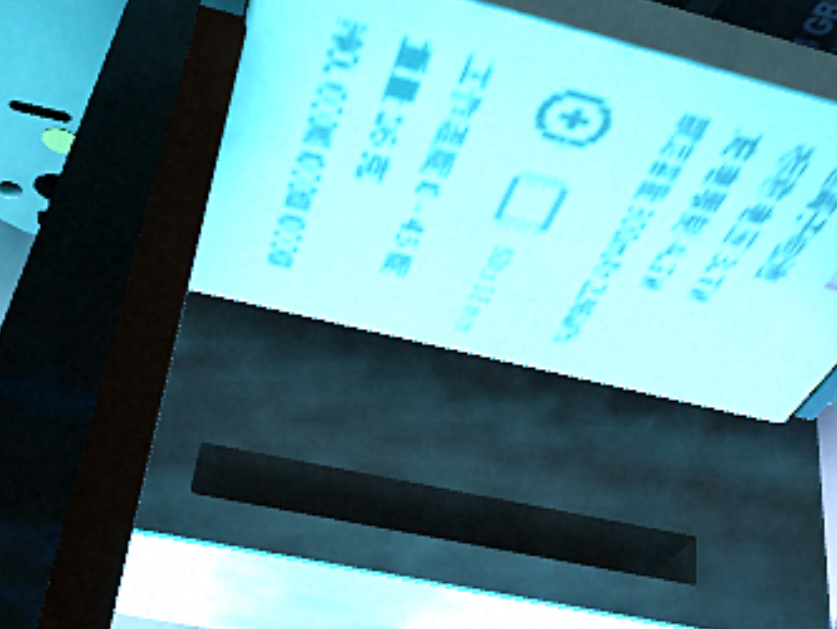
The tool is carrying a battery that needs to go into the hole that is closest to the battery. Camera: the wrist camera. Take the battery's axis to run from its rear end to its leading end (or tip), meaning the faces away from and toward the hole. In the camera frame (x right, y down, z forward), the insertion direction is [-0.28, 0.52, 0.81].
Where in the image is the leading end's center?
(510, 341)

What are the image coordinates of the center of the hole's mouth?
(455, 515)

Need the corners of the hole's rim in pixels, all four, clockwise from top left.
(200, 441), (695, 536), (696, 586), (189, 493)

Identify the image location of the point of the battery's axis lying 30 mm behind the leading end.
(661, 69)

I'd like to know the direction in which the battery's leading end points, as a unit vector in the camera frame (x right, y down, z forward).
[-0.31, 0.60, 0.74]

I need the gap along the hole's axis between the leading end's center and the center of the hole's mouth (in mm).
34.5 mm

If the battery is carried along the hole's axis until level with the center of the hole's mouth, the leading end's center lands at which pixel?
(410, 510)

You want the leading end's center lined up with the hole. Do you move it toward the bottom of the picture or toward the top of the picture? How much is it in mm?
down, 0.1 mm

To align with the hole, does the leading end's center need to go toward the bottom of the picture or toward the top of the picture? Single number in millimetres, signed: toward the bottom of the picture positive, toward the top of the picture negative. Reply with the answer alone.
0.1

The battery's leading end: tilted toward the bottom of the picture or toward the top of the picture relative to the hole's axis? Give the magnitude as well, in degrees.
down, 5.8°

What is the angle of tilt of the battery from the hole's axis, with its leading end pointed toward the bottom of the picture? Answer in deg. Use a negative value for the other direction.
5.8

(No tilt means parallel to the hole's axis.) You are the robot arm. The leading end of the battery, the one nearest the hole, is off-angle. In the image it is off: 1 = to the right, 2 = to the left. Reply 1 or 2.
2

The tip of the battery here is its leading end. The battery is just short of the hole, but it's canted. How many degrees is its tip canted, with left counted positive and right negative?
+1.8°
